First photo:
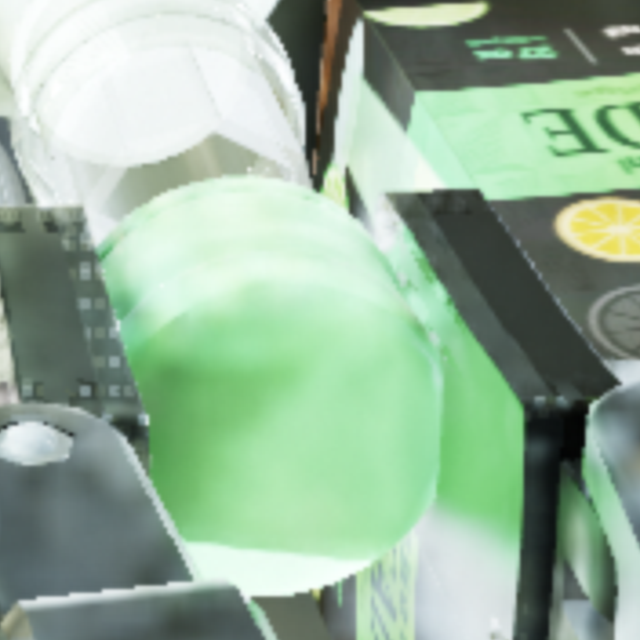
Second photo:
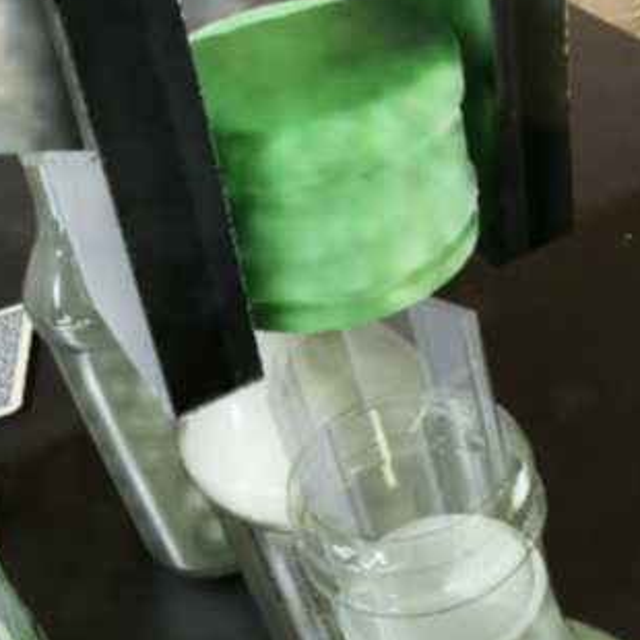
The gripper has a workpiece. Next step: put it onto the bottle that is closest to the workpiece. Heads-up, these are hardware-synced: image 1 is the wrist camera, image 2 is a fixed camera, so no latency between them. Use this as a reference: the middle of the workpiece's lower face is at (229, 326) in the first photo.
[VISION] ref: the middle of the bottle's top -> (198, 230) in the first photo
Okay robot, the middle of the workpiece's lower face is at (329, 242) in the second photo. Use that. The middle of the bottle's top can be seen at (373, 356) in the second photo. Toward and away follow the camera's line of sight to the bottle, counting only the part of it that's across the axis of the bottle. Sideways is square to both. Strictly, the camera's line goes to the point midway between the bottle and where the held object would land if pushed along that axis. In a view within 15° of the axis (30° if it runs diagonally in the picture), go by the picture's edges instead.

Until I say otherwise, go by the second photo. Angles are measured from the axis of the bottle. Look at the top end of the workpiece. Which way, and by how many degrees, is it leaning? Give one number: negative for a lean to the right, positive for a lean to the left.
-4°

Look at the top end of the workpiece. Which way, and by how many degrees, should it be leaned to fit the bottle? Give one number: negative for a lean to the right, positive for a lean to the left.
+4°

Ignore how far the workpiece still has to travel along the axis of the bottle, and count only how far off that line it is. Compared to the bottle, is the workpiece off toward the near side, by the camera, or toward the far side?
Toward the far side, 2 mm.

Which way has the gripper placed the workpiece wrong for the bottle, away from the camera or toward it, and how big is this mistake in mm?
Away from the camera, 2 mm.

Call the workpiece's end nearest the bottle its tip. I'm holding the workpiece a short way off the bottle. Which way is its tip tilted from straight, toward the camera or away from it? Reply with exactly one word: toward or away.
away
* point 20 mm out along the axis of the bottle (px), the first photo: (253, 373)
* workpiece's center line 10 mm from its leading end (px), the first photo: (255, 392)
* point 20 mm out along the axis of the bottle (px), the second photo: (315, 152)
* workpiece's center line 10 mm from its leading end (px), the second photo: (307, 136)
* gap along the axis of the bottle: 11 mm
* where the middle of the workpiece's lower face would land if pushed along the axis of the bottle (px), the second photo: (360, 349)
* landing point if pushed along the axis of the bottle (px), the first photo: (200, 250)

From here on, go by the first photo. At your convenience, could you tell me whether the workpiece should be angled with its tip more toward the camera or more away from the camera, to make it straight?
Toward

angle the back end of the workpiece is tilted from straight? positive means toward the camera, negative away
+6°
